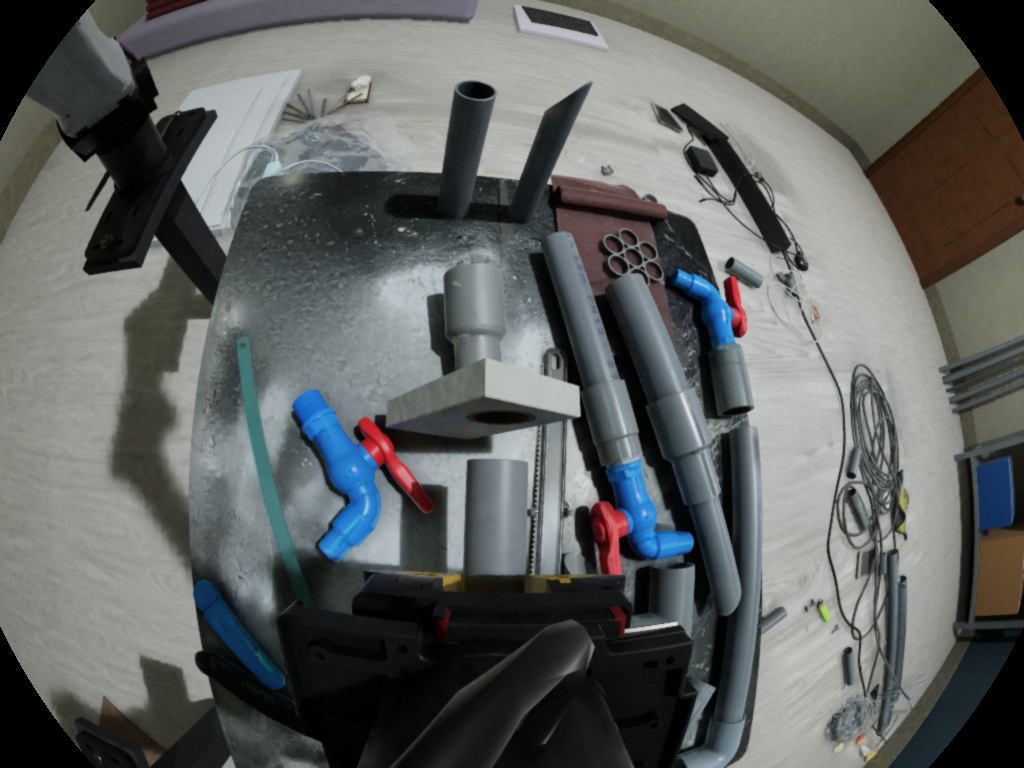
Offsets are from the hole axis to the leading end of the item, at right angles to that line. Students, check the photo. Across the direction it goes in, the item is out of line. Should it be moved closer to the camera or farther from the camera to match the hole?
Farther
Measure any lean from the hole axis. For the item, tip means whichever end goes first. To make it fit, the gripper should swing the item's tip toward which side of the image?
Left
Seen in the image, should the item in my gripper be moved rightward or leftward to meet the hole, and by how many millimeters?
Rightward, 1 mm
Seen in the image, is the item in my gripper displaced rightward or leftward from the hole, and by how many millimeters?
Leftward, 1 mm
